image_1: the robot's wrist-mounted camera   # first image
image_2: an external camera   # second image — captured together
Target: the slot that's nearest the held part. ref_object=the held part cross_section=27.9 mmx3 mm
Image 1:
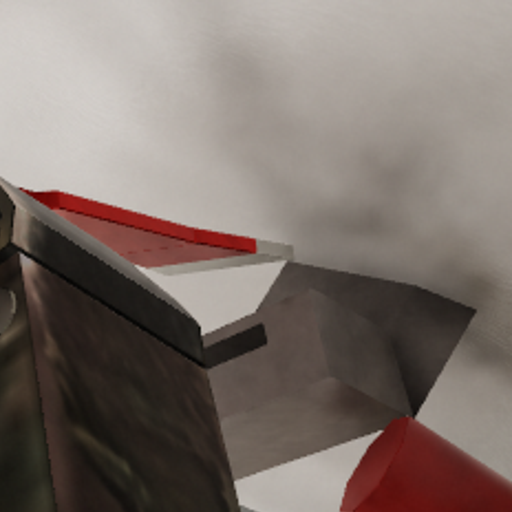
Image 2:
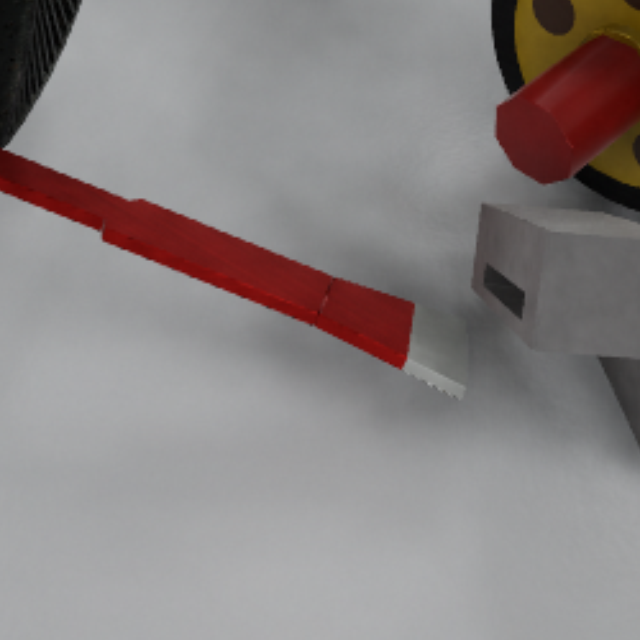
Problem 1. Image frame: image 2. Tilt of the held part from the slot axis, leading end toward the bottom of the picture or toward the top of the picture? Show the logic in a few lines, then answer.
Leading end at (464, 357)
50 mm back along its center line: (229, 262)
If it were straight, that would be at (210, 338)
The difference has a component of 77.6 px toward the top of the picture
At about 5.11 px/mm, that's 77.6 / 5.11 = 15.2 mm
Its rear end leans asin(15.2 / 50) = 18° that way, so its leading end points toward the bottom of the picture
Answer: Down

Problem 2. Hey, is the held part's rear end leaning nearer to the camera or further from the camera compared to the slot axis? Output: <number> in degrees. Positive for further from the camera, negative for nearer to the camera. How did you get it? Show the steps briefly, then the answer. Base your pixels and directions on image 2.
If it were straight, the held part would be seen about 78° from end-on
It's seen about 78° from end-on
Its rear end leans 78 - 78 = 0°
Answer: 0

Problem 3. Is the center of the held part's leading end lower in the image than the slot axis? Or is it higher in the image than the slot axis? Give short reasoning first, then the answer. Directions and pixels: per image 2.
Leading end at (464, 357), slot at (502, 288)
Gap along the axis ≈ 2.7 mm
Pushed straight in, it lands at (477, 358)
Its miss has a component of 70.9 px toward the bottom of the picture
Scale that way ≈ 5.26 px/mm
Offset = 70.9 / 5.26 = 13.5 mm
Answer: Lower

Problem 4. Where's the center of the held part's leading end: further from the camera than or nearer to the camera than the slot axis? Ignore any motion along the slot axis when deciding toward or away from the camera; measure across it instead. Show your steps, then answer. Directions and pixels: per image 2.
Image 2: leading end at (464, 357), slot at (502, 288)
Image 1: leading end at (227, 261), slot at (203, 359)
Let g be the gap along the axis, d the offset away from image 2's camera, and s the offset downward in image 2
s ≈ 13.5 mm
In image 2 it looks 6.2 mm out along the axis: 0.97 g + 0.25 d - 0.01 s = 6.2
In image 1 it looks -20.1 mm across the axis (down is positive): -0.82 d - 0.57 s = -20.1
Solving: g = 2.6 mm, d = 15.1 mm
Answer: Further

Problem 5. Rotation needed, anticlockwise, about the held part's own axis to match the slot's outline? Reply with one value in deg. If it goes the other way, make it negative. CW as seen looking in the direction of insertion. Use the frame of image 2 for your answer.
15
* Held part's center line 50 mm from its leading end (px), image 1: (90, 227)
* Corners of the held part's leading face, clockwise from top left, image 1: (165, 262), (293, 244), (295, 259), (167, 276)
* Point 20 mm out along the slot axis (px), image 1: (137, 327)
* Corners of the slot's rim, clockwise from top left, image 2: (485, 262), (525, 292), (521, 320), (483, 285)
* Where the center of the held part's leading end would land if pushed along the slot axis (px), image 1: (236, 265)
